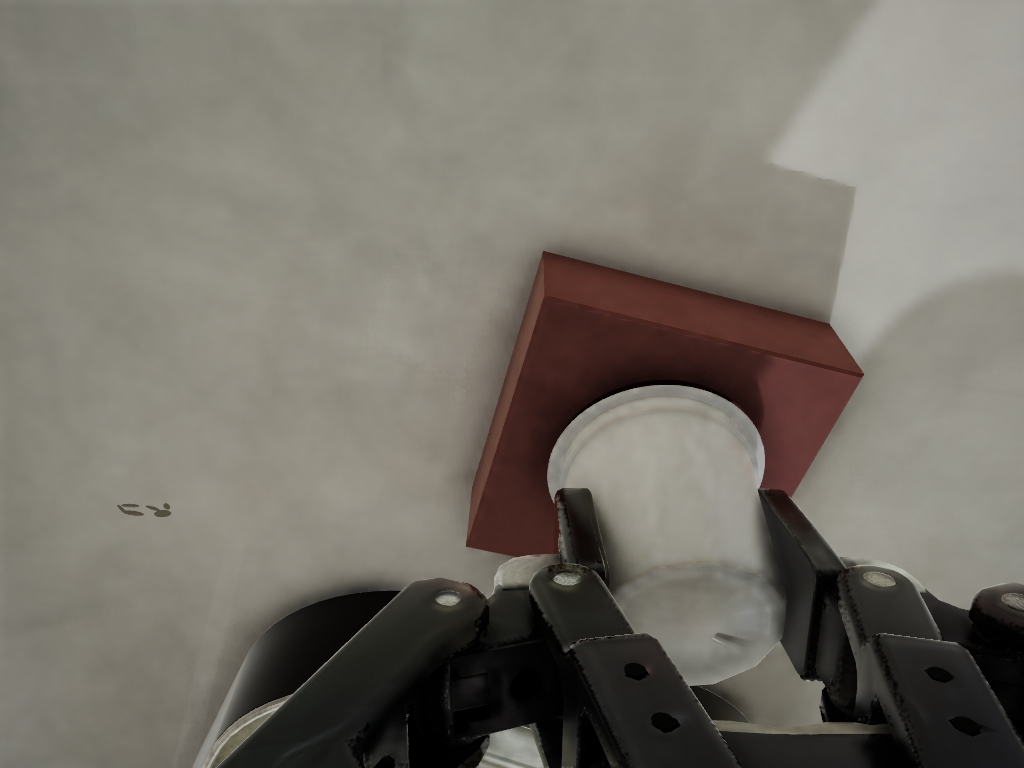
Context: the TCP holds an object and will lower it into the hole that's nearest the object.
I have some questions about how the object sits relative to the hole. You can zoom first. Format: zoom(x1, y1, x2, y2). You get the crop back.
zoom(400, 180, 870, 650)
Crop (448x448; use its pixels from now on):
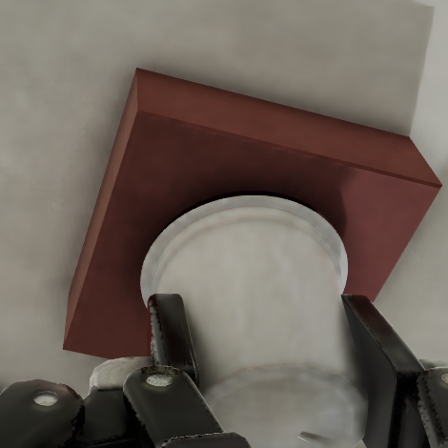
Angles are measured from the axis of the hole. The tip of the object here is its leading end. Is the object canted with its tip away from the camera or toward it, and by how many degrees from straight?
Tip toward the camera, 2°
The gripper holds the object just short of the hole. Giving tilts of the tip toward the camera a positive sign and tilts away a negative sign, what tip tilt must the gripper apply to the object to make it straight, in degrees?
-2°
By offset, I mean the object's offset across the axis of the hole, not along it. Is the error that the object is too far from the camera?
No
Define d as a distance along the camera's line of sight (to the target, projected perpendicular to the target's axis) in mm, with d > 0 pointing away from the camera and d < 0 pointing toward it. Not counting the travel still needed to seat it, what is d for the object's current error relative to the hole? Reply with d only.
-4.1
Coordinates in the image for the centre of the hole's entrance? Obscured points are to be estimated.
x=243, y=275
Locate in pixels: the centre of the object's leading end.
x=242, y=276
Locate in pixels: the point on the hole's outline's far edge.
x=259, y=347
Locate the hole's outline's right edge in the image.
x=345, y=256
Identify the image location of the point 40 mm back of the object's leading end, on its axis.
x=270, y=404
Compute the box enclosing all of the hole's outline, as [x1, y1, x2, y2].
[144, 190, 345, 348]
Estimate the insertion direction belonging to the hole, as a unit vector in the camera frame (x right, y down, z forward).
[0.02, -0.53, 0.85]
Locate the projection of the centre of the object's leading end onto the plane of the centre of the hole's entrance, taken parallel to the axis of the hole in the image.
x=239, y=263
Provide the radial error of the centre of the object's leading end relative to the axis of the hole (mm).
4.1 mm
